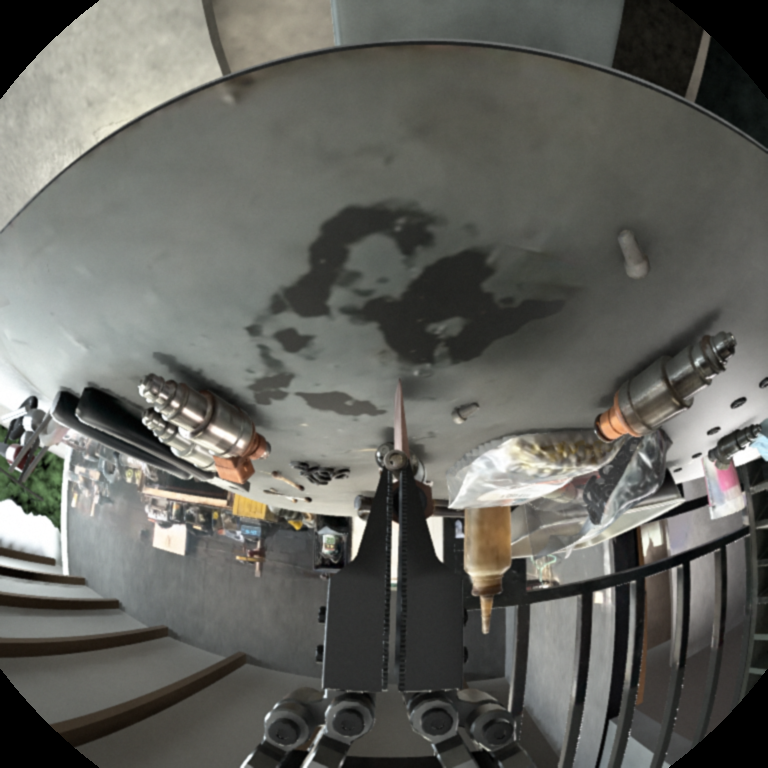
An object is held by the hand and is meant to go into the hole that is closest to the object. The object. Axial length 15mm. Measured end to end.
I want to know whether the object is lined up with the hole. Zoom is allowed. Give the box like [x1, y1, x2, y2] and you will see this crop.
[330, 420, 450, 540]
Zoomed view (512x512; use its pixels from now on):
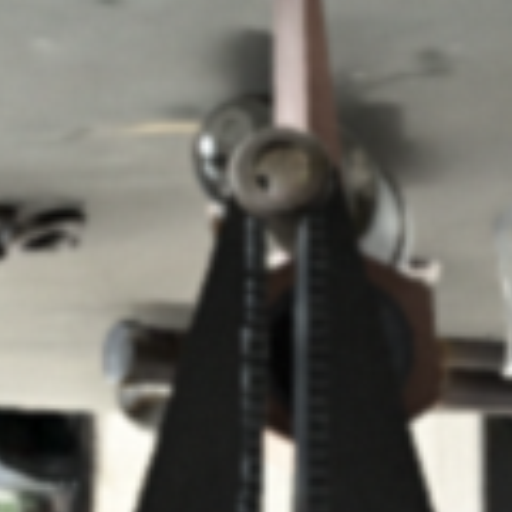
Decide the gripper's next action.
Tilt the object's tail end 12° to the right and 4° toward the bottom of the picture, pivoting on its leading end. Move the object 2.6 mm to the right and 7.9 mm toward the bottom of the picture. Then guide it straight in.
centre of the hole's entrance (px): (335, 349)
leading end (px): (299, 236)
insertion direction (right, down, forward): [-0.09, 0.47, 0.88]
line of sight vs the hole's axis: 12°
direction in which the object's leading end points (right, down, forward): [0.12, 0.53, 0.84]
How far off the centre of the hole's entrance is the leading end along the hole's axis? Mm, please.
Hard to tell from nearly end-on: probably 0 to 5 mm. A side view would help.
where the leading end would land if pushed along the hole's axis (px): (296, 240)
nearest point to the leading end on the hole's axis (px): (338, 346)
